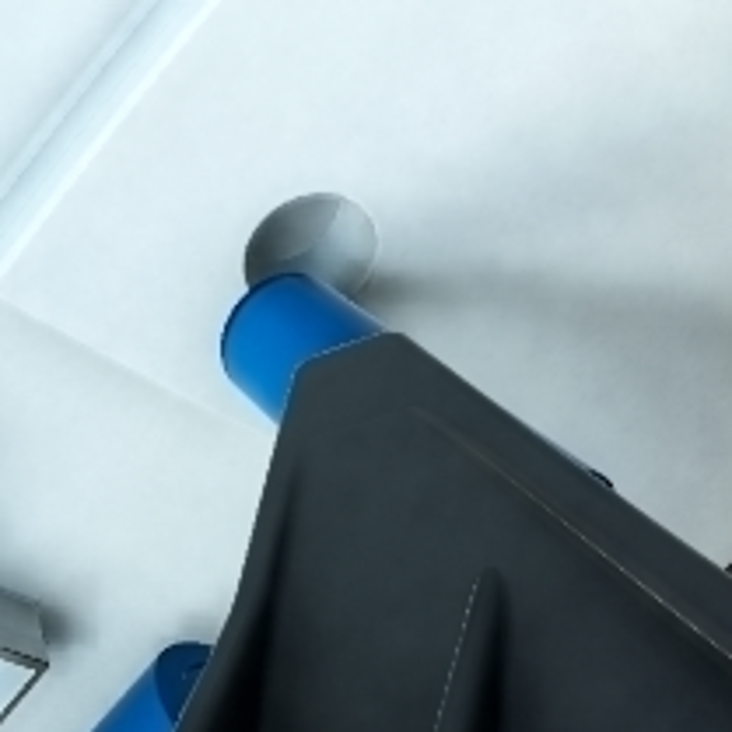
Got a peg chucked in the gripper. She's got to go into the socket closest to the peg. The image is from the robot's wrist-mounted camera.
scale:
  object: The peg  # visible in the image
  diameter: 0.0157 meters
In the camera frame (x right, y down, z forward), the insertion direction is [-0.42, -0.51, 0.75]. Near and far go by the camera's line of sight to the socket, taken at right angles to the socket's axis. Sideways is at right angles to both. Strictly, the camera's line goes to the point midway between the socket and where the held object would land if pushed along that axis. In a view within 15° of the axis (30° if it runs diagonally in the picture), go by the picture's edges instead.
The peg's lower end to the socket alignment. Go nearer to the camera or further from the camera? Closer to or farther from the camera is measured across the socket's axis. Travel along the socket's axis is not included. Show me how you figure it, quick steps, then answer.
Leading end at [279, 335], socket at [312, 256]
Gap along the axis ≈ 7.6 mm
Pushed straight in, it lands at [261, 301]
Its miss has a component of 12.9 px further from the camera
Scale that way ≈ 6.75 px/mm
Offset = 12.9 / 6.75 = 1.9 mm
Answer: nearer
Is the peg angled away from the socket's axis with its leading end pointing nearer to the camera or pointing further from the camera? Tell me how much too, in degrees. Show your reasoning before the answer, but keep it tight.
Leading end at [279, 335]
10 mm back along its center line: [322, 370]
If it were straight, that would be at [306, 384]
The difference has a component of 2.8 px nearer to the camera
At about 6.98 px/mm, that's 2.8 / 6.98 = 0.4 mm
Its rear end leans asin(0.4 / 10) = 2° that way, so its leading end points further from the camera
Answer: 2° further
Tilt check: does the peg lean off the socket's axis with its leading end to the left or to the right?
left
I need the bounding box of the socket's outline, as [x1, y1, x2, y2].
[244, 194, 377, 316]
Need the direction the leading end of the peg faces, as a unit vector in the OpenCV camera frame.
[-0.59, -0.35, 0.72]
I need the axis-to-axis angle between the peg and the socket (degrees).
14
